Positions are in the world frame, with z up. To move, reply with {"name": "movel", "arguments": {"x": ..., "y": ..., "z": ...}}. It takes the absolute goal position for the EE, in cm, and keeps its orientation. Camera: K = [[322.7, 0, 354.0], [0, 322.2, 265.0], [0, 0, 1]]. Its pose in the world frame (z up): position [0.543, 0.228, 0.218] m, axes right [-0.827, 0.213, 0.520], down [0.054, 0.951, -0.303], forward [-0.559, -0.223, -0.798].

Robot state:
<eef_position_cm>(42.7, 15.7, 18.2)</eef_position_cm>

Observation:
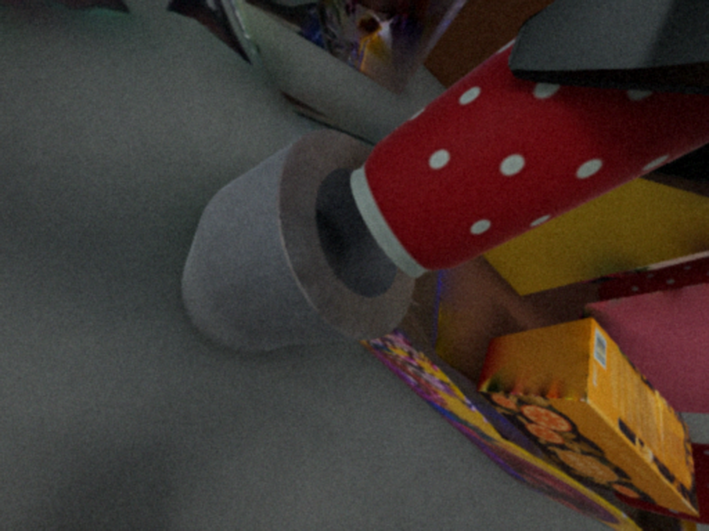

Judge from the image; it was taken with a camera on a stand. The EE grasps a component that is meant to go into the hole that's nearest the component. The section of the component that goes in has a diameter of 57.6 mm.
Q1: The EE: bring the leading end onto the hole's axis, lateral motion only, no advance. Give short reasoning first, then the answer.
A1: Now at (42.7, 15.7, 18.2)
Move by (0.1, 0.1, 0.0)
x: 42.7 + 0.1 = 42.8
y: 15.7 + 0.1 = 15.8
z: 18.2 + 0.0 = 18.2
So: {"name": "movel", "arguments": {"x": 42.8, "y": 15.8, "z": 18.2}}
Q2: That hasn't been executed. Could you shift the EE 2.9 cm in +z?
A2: {"name": "movel", "arguments": {"x": 42.7, "y": 15.7, "z": 21.1}}
